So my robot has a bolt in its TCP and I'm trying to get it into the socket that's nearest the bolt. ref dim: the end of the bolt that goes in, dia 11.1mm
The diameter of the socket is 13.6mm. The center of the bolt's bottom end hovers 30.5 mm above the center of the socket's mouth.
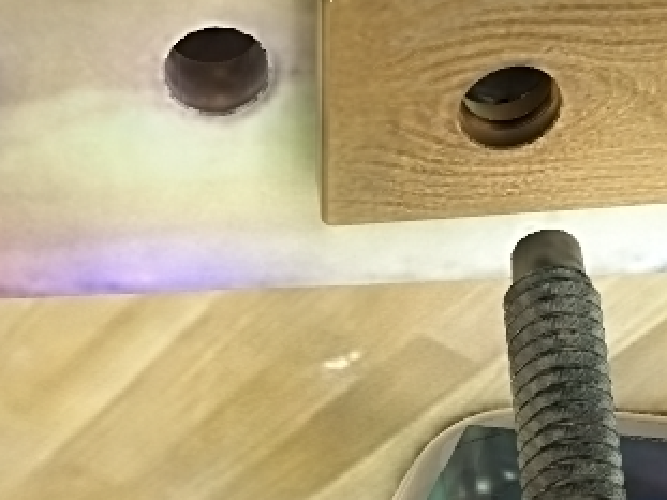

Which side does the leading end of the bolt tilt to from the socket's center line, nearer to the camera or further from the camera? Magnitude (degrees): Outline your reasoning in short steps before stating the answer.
Leading end at (545, 249)
30 mm back along its center line: (568, 461)
If it were straight, that would be at (588, 448)
The difference has a component of 8.5 px further from the camera
At about 5.19 px/mm, that's 8.5 / 5.19 = 1.6 mm
Its rear end leans asin(1.6 / 30) = 3° that way, so its leading end points nearer to the camera
=> 3 degrees nearer
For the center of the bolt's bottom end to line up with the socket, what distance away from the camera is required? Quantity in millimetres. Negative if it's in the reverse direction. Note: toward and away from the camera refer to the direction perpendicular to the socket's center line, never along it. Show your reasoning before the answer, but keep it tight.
Leading end at (545, 249), socket at (510, 109)
Gap along the axis ≈ 30.5 mm
Pushed straight in, it lands at (507, 77)
Its miss has a component of 31.2 px nearer to the camera
Scale that way ≈ 5.86 px/mm
Offset = 31.2 / 5.86 = 5.3 mm
=> 5.3
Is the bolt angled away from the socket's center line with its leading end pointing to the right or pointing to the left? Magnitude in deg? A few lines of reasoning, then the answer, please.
Leading end at (545, 249)
30 mm back along its center line: (568, 461)
If it were straight, that would be at (588, 448)
The difference has a component of 22.3 px to the left
At about 9.2 px/mm, that's 22.3 / 9.2 = 2.4 mm
Its rear end leans asin(2.4 / 30) = 5° that way, so its leading end points to the right
=> 5 degrees right
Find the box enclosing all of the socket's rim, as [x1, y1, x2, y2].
[460, 67, 561, 148]
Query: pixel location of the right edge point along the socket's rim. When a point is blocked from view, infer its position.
(561, 94)
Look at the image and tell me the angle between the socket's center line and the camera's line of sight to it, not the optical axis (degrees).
43
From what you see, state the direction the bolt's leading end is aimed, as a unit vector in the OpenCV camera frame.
[-0.01, -0.89, 0.45]
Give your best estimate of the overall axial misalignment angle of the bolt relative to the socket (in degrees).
6
